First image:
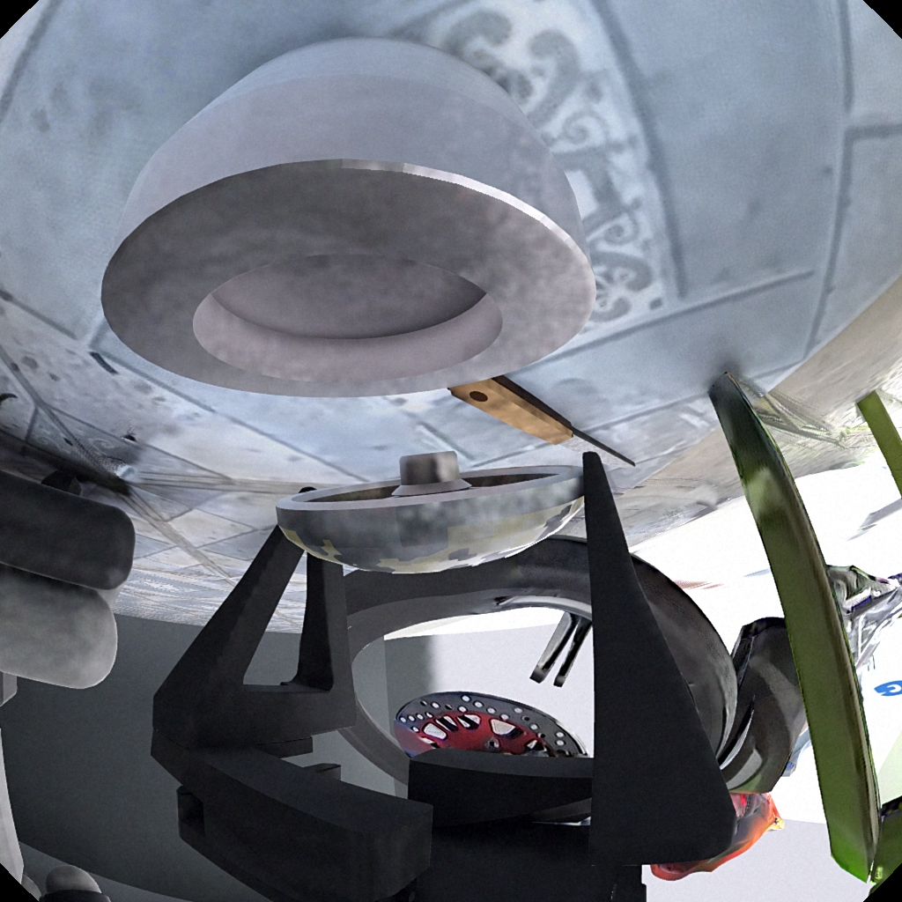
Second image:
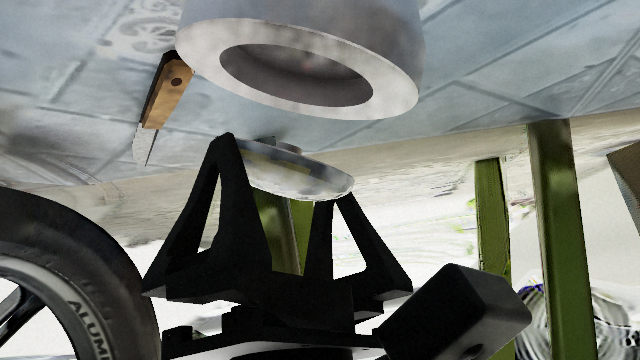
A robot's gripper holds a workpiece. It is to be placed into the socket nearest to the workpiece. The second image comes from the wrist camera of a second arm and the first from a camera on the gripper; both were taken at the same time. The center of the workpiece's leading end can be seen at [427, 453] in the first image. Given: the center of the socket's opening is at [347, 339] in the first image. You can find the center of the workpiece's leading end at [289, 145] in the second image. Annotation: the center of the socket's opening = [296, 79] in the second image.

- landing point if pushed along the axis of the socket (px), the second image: [302, 92]

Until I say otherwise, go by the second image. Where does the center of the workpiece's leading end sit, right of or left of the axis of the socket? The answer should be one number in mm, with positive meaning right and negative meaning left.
+4.5

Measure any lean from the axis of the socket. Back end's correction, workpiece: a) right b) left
a

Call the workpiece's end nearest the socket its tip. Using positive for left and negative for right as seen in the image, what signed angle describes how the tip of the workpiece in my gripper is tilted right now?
-4°

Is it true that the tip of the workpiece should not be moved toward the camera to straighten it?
Yes

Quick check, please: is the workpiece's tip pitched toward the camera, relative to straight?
Yes
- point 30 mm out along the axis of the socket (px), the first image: [348, 456]
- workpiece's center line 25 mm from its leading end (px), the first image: [438, 552]
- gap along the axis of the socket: 30.0 mm
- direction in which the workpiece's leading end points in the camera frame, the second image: [0.29, -0.95, 0.08]
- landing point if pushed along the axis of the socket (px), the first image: [422, 339]
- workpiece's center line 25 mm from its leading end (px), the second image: [275, 191]
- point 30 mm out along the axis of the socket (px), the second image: [283, 135]

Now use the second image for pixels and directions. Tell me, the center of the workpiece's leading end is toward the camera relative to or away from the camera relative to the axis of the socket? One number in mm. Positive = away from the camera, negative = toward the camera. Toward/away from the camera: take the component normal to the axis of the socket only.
+18.9

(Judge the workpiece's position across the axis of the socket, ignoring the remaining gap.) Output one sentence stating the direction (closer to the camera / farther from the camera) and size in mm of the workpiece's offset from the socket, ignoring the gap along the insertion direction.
The workpiece is 18.9 mm farther from the camera.

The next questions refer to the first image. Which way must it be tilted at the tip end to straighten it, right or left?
right
